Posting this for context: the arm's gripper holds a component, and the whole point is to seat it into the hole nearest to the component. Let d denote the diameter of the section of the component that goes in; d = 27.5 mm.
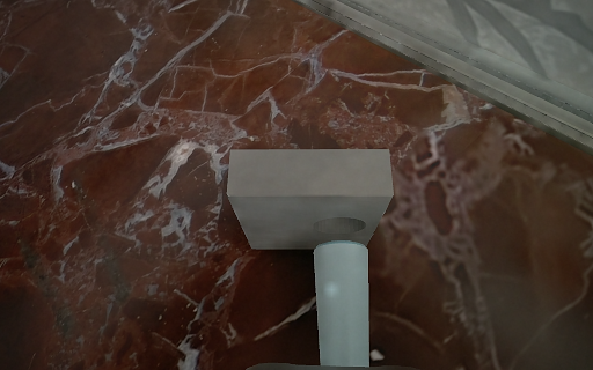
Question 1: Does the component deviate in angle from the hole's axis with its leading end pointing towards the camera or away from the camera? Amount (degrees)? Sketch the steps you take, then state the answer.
If it were straight, the component would be seen about 75° from end-on
It's seen about 73° from end-on
Its back end leans 75 - 73 = 2° towards the camera, so its leading end points away from the camera
So: 2 deg away
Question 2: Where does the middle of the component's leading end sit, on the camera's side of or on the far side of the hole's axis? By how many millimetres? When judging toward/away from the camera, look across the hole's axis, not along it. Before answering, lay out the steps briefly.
Leading end at (340, 245), hole at (339, 226)
Gap along the axis ≈ 12.6 mm
Pushed straight in, it lands at (339, 222)
Its miss has a component of 3.5 px towards the camera
Scale that way ≈ 0.59 px/mm
Offset = 3.5 / 0.59 = 5.9 mm
So: 5.9 mm to the camera's side
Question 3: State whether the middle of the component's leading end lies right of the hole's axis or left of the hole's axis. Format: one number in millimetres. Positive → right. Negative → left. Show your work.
Leading end at (340, 245), hole at (339, 226)
Gap along the axis ≈ 12.6 mm
Pushed straight in, it lands at (339, 222)
Its miss has a component of 0.4 px right
Scale that way ≈ 1.88 px/mm
Offset = 0.4 / 1.88 = 0.2 mm
So: 0.2
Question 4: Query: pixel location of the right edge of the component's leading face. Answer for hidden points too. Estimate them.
(365, 245)
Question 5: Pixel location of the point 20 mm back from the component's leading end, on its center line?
(341, 285)
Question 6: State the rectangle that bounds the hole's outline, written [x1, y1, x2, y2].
[312, 217, 366, 233]
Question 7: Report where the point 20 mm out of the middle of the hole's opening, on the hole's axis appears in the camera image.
(340, 262)
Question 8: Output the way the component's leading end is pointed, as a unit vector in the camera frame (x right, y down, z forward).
[0.01, -0.90, 0.44]
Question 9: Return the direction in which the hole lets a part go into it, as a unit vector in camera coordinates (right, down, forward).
[0.01, -0.91, 0.40]
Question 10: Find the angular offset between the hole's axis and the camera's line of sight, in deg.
72
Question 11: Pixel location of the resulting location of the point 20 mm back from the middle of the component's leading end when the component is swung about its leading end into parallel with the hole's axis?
(341, 285)
